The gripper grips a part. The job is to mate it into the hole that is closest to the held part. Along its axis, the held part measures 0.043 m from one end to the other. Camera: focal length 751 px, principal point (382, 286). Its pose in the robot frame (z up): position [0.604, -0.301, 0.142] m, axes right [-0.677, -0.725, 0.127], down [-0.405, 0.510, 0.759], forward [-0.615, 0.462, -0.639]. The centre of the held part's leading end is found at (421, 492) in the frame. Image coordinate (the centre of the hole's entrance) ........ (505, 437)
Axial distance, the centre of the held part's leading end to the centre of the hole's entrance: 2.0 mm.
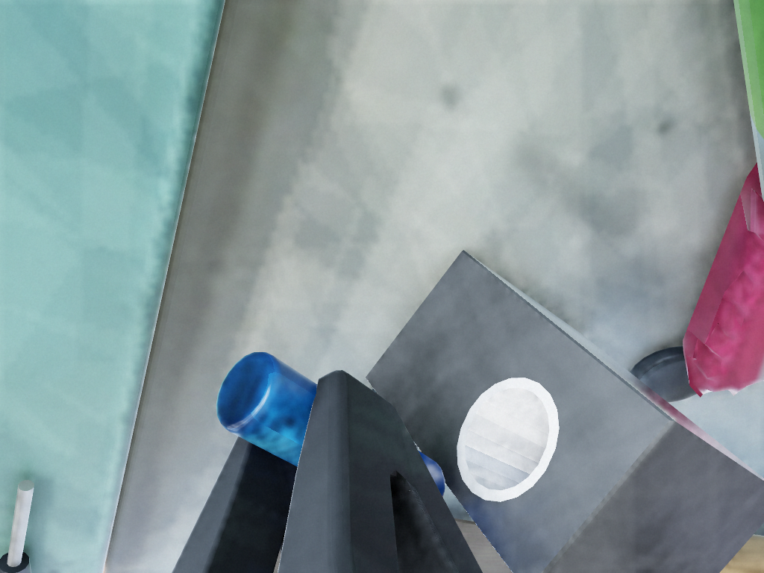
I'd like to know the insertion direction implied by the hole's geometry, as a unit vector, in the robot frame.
[-1.00, 0.00, 0.00]

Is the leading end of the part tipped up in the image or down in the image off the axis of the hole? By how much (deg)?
Down, 6°

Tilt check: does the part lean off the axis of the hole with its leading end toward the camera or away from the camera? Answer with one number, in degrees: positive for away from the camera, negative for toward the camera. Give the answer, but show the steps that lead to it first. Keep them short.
If it were straight, the part would be seen about 43° from end-on
It's seen about 36° from end-on
Its rear end leans 43 - 36 = 7° toward the camera, so its leading end points away from the camera
So: +7

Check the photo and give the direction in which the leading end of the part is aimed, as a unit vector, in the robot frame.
[-0.99, 0.16, 0.00]

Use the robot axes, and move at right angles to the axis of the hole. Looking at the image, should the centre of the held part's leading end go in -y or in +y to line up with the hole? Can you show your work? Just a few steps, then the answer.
Move down in the image ≈ -12.9 mm, along [0.00, 0.66, 0.75]
Move away from the camera ≈ -10.4 mm, along [0.00, 0.75, -0.66]
y: -12.9 × 0.66 + -10.4 × 0.75 = -16.3 mm
So: -y

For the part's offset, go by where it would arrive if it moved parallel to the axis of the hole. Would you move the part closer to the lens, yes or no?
Yes

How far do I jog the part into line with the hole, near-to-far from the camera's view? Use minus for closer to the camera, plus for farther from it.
-10.4 mm

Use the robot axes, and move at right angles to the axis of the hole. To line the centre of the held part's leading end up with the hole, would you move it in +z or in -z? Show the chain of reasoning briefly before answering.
Move down in the image ≈ -12.9 mm, along [0.00, 0.66, 0.75]
Move away from the camera ≈ -10.4 mm, along [0.00, 0.75, -0.66]
z: -12.9 × 0.75 + -10.4 × -0.66 = -2.8 mm
So: -z
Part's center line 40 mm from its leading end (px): (255, 399)
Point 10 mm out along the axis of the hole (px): (466, 418)
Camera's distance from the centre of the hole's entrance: 12.0 cm
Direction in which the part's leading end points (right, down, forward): [0.55, 0.48, 0.68]
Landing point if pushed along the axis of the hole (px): (429, 495)
